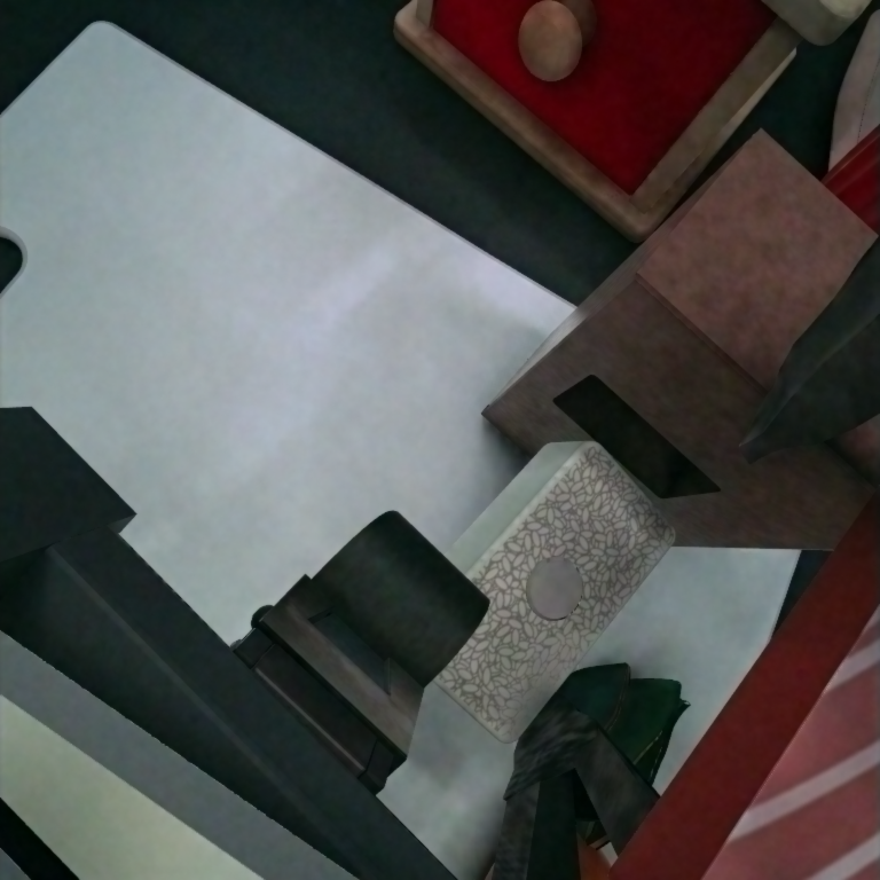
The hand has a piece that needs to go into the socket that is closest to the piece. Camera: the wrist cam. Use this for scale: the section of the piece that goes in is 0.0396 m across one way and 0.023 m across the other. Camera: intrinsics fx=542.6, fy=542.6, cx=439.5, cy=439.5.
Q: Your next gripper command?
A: Twist the piece 11 deg anticlockwise, as seen from its rear end. Shift the piece 3.4 mm to the left and 9.7 mm toward the viewer. Then push it straight in.
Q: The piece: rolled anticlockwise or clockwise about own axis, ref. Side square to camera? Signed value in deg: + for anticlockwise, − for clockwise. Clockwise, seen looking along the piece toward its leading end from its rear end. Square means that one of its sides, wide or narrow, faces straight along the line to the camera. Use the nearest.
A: -28
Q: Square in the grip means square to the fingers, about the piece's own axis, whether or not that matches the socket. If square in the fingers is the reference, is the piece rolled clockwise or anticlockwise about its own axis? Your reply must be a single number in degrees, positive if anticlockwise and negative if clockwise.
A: -11
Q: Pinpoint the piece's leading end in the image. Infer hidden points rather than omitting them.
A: (613, 483)
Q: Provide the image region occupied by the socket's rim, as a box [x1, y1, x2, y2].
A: [550, 372, 723, 499]
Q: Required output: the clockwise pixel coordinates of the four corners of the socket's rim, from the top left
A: (550, 400), (592, 372), (723, 491), (660, 499)
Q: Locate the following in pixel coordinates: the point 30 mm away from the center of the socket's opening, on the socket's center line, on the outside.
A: (566, 524)
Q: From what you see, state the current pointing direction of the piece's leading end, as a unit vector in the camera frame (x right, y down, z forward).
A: [0.67, -0.71, 0.23]
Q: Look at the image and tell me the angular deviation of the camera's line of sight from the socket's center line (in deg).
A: 63 deg
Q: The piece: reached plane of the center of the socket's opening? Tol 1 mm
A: No
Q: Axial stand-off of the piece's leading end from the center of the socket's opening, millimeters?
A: 8.9 mm
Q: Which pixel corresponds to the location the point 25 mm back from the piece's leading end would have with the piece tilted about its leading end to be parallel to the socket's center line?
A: (562, 551)
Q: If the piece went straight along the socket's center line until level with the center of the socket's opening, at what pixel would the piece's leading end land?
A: (630, 461)
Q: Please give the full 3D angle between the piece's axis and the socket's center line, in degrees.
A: 2 deg
